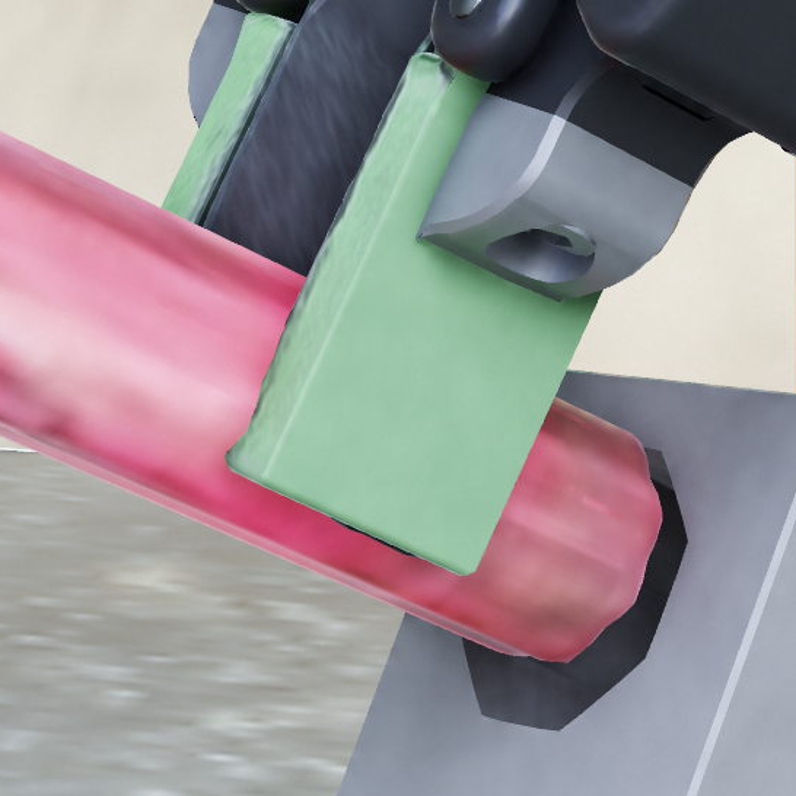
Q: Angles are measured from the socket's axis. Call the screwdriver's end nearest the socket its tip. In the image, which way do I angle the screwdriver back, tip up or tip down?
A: Tip down
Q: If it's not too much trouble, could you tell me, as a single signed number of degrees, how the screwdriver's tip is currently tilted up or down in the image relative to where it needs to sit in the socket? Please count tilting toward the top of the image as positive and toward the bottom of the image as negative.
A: +2°
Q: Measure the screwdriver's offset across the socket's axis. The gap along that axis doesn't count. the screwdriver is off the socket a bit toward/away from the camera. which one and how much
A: toward, 2.7 mm
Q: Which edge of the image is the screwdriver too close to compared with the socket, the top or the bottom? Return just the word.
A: top
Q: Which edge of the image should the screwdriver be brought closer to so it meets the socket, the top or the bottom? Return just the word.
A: bottom
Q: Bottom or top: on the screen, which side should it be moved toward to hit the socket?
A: bottom
